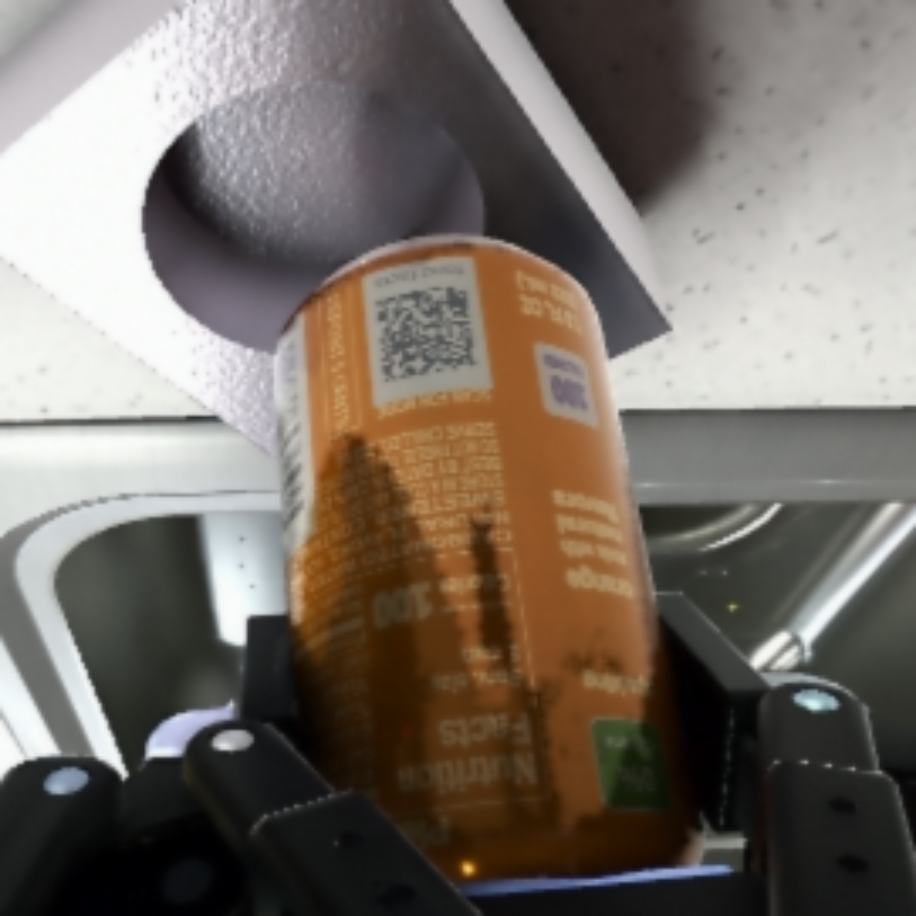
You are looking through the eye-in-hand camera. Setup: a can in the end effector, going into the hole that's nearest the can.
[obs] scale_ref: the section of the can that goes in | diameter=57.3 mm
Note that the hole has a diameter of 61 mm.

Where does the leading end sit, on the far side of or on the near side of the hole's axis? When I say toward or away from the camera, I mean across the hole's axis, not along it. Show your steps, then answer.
Leading end at (431, 319), hole at (314, 238)
Gap along the axis ≈ 13.2 mm
Pushed straight in, it lands at (425, 269)
Its miss has a component of 40.2 px to the far side
Scale that way ≈ 4.28 px/mm
Offset = 40.2 / 4.28 = 9.4 mm
So: Far side
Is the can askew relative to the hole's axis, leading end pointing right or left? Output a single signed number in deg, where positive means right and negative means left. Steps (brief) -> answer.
Leading end at (431, 319)
50 mm back along its center line: (463, 577)
If it were straight, that would be at (459, 553)
The difference has a component of 4.8 px right
At about 6.39 px/mm, that's 4.8 / 6.39 = 0.8 mm
Its back end leans asin(0.8 / 50) = 1° that way, so its leading end points left
So: -1
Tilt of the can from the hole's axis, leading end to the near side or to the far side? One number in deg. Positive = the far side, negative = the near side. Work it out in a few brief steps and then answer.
If it were straight, the can would be seen about 45° from end-on
It's seen about 54° from end-on
Its back end leans 54 - 45 = 9° to the far side, so its leading end points to the near side
So: -9
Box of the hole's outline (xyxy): [141, 82, 484, 357]
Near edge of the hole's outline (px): (293, 82)
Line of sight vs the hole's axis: 40°
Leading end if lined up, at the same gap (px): (316, 290)
